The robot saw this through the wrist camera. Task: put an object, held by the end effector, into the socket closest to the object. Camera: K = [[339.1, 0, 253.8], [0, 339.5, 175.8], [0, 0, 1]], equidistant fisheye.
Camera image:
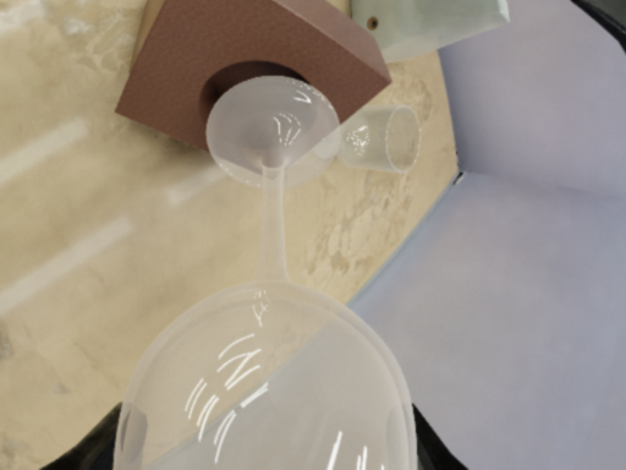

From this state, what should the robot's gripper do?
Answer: Swing the object's back end 14 degrees farther from the camera, pivoting on its leading end. Move the object 9 mm left and 11 mm farther from the camera. Then guide it straight in.
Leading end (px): (273, 136)
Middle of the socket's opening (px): (258, 110)
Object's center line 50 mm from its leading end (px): (272, 200)
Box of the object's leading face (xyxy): [207, 74, 339, 186]
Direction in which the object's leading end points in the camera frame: [0.05, -0.63, 0.77]
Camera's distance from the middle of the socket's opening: 21.4 cm
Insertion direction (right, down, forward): [0.05, -0.80, 0.59]
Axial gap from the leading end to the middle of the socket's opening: 32 mm
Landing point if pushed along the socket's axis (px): (273, 97)
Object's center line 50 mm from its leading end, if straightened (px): (271, 218)
